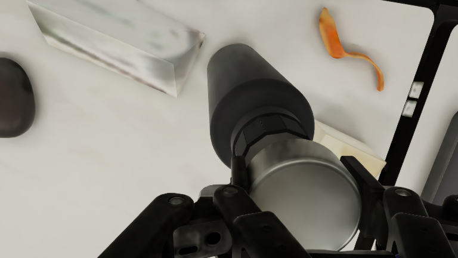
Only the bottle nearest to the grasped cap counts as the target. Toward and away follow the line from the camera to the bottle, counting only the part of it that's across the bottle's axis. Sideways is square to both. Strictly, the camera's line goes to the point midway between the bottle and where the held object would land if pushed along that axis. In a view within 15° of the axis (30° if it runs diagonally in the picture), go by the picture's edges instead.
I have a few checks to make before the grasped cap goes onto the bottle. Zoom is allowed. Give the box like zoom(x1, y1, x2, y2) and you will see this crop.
zoom(200, 30, 410, 240)
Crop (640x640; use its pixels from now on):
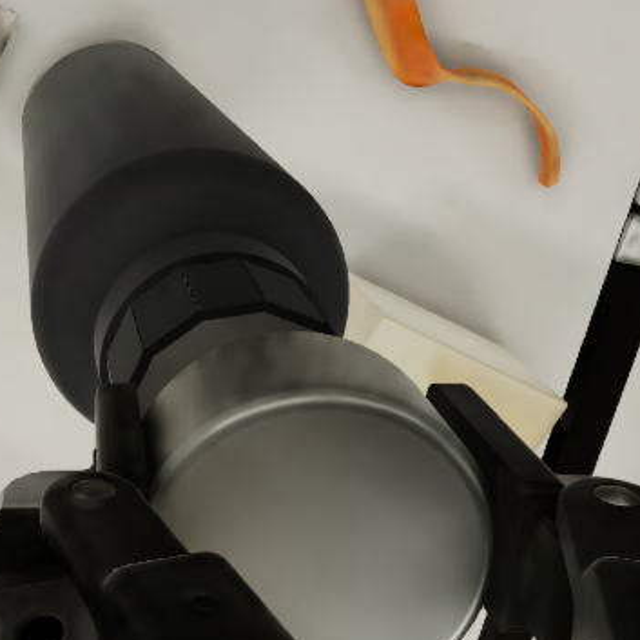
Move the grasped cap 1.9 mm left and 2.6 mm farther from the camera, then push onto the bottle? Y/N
No. That move goes the wrong way. Swing the grasped cap's rear end 3.5° right and 6.5° farther from the camera, pivoting on its leading end. Move the grasped cap 1.9 mm left and 2.6 mm closer to the camera. Then slide it straight on.
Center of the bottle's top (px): (242, 419)
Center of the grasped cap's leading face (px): (285, 481)
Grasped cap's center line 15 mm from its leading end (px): (302, 529)
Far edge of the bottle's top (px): (289, 515)
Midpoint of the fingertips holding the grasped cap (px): (274, 429)
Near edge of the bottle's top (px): (192, 314)
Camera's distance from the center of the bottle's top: 17.7 cm
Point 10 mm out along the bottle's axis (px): (256, 447)
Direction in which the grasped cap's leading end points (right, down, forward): [0.03, -0.29, 0.96]
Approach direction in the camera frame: [-0.07, -0.36, 0.93]
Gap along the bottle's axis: 18.3 mm
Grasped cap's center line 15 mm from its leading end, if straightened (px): (312, 536)
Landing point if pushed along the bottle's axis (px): (258, 426)
